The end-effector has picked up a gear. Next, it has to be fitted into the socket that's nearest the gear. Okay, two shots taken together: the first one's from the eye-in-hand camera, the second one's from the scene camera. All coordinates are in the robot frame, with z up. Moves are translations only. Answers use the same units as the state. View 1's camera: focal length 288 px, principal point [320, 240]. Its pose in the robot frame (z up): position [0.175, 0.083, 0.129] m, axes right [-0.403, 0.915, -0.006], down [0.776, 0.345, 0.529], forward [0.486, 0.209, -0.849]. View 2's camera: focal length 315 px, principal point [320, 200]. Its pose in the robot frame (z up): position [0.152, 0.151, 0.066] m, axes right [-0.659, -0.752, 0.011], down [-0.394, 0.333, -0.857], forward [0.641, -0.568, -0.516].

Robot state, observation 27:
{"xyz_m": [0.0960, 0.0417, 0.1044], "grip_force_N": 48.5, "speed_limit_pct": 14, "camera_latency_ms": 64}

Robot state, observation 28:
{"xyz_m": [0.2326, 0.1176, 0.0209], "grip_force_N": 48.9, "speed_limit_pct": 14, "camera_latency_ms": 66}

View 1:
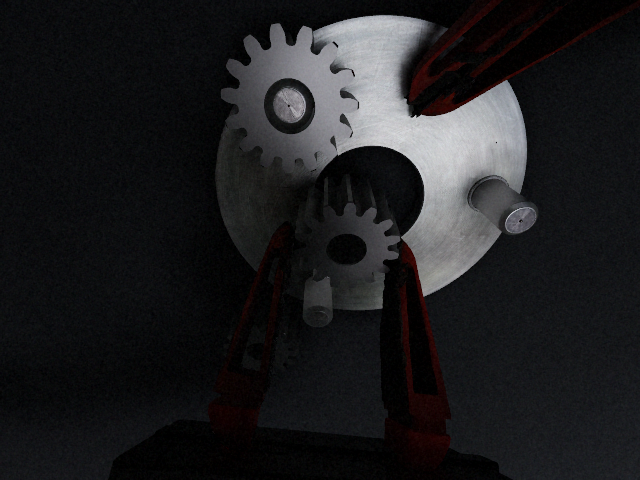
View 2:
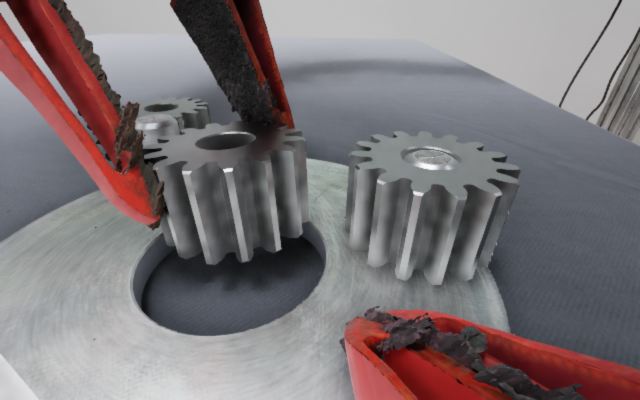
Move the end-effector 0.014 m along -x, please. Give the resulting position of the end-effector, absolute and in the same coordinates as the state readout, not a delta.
[0.2186, 0.1176, 0.0209]
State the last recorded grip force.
48.9 N
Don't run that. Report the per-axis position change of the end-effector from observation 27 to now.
[0.1366, 0.0759, -0.0835]
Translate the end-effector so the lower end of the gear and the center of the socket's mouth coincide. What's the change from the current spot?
[-0.0095, 0.0074, -0.0028]
